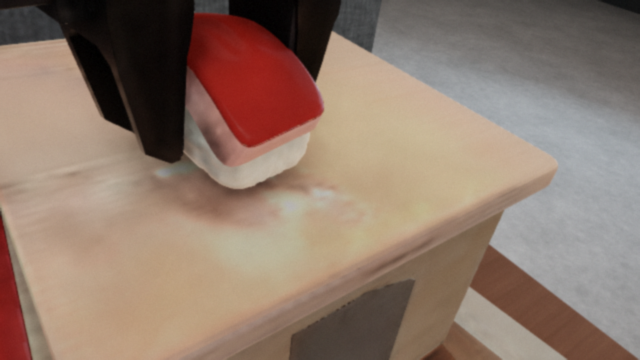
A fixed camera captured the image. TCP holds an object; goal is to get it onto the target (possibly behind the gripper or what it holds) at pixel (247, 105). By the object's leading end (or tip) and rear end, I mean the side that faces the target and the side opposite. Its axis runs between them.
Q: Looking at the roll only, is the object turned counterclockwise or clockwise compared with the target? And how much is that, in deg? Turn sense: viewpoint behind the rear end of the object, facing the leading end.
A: counterclockwise, 9°

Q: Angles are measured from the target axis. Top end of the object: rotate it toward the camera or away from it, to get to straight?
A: Away

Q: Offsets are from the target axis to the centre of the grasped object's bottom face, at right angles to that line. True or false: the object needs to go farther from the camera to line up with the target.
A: True

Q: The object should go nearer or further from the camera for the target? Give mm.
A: Further, 29 mm.

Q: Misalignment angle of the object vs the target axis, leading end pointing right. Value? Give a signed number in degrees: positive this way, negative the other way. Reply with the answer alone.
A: -3

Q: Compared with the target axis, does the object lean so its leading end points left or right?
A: left

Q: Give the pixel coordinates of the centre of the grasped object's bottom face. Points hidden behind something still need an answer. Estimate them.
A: (219, 133)

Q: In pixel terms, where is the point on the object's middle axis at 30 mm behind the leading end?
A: (225, 33)

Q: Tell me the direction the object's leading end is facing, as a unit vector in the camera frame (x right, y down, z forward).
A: [-0.18, 0.75, 0.63]

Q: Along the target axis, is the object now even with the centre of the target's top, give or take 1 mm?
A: no

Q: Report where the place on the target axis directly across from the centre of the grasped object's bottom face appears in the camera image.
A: (247, 88)

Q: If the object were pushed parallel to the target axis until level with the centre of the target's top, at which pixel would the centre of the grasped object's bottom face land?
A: (219, 151)

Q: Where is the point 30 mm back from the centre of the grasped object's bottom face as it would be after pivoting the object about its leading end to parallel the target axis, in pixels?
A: (219, 29)
